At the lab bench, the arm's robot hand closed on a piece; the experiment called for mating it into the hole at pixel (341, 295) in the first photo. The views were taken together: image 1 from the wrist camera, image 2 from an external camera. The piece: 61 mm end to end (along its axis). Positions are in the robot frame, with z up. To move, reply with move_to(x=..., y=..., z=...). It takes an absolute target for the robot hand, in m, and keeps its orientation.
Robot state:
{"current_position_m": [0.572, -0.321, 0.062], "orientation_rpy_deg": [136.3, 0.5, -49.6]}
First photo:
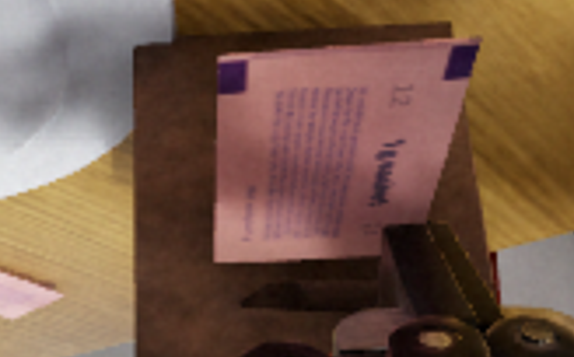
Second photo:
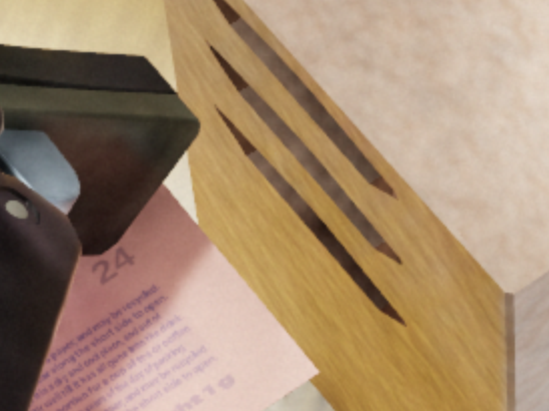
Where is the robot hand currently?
[0.572, -0.321, 0.062]
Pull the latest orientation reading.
[136.3, 0.5, -49.6]
